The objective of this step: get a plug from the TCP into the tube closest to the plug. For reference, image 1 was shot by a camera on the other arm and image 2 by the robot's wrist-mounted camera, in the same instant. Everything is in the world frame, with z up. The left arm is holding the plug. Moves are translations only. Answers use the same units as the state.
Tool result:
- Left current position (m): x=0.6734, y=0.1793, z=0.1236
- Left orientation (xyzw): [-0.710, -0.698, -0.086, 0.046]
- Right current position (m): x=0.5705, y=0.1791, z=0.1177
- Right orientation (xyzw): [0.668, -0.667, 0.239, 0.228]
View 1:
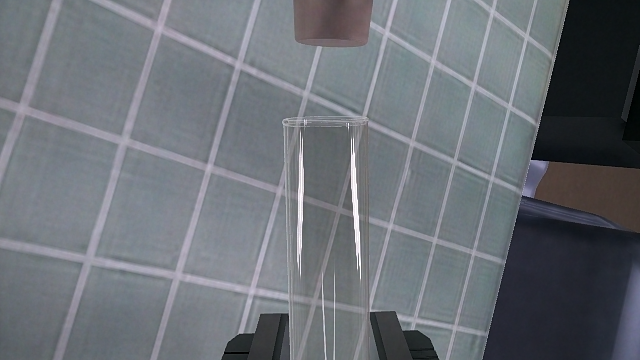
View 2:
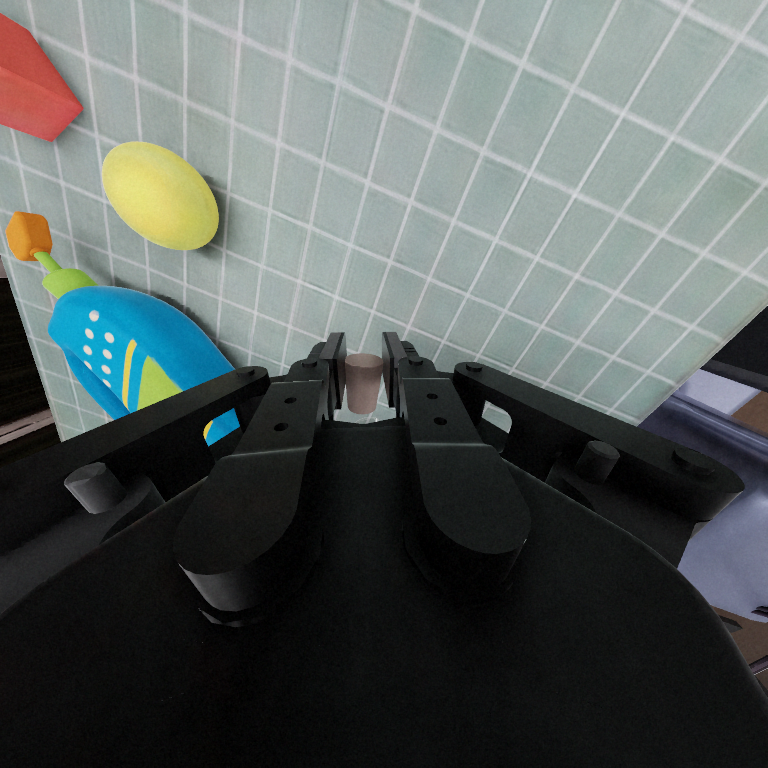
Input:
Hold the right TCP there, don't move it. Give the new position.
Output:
x=0.5705, y=0.1791, z=0.1177
